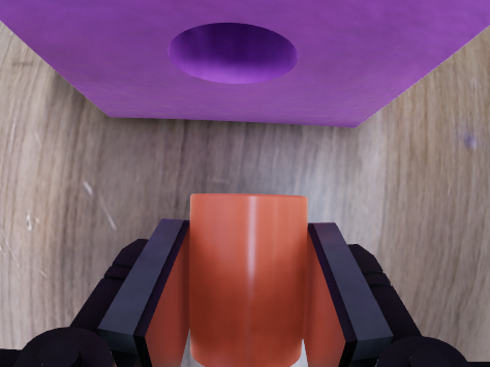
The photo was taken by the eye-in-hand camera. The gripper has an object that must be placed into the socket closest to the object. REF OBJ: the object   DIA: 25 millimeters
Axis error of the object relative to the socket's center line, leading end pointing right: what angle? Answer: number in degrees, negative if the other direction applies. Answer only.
-1

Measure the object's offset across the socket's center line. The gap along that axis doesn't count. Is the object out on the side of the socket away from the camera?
Yes

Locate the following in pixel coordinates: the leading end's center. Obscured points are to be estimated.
(249, 196)

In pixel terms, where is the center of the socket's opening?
(232, 58)

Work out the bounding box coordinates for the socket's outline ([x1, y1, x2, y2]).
[167, 22, 297, 83]

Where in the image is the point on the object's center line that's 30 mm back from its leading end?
(246, 329)

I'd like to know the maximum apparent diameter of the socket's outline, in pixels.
130 px

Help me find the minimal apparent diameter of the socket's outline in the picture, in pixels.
61 px

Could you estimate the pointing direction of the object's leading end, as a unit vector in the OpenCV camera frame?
[0.02, -0.99, 0.17]

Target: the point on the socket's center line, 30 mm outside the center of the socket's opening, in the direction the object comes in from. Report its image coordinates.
(225, 191)

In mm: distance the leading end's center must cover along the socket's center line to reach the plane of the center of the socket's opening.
31 mm

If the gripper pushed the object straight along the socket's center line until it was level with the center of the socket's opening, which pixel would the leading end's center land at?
(253, 64)

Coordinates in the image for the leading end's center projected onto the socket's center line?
(225, 194)
